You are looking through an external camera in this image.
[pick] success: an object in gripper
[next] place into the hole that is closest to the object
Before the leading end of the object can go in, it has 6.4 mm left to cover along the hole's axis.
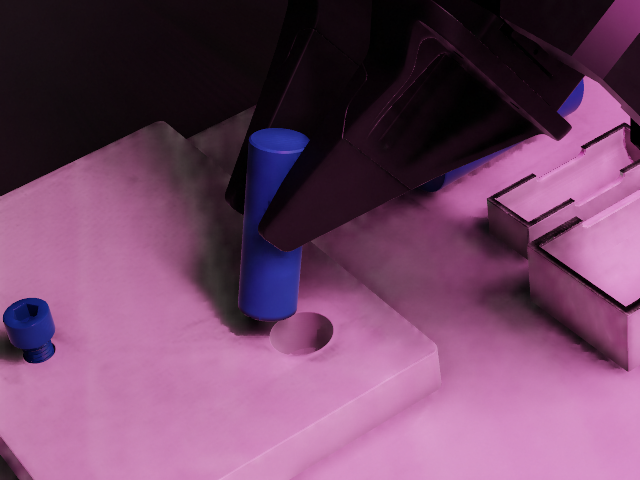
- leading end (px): (267, 307)
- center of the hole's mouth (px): (301, 332)
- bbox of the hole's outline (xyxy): [269, 311, 332, 354]
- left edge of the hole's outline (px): (269, 339)
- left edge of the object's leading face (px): (237, 307)
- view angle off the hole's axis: 48°
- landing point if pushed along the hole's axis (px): (271, 325)
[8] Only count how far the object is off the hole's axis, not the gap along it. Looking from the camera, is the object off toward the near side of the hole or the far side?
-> Far side
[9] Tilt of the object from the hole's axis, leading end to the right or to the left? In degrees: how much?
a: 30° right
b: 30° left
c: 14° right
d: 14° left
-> d
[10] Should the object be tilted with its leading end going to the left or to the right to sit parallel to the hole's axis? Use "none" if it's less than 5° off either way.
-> right
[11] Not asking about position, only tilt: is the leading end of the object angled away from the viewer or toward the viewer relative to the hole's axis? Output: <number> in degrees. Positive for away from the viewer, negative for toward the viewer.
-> -11
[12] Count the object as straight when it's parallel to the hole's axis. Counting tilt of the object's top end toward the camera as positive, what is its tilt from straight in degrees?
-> -11°
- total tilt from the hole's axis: 17°
